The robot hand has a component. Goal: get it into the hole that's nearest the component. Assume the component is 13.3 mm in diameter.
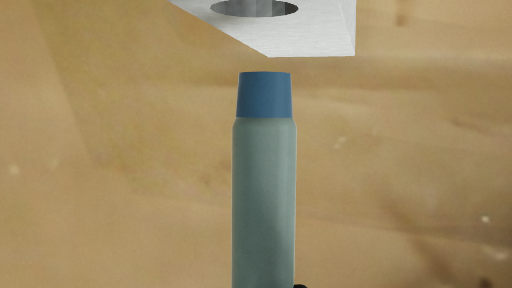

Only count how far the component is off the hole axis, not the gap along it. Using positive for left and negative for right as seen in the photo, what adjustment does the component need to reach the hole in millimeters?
+2.3 mm
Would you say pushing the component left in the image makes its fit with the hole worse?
No
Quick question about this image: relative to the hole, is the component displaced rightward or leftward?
It's displaced rightward.
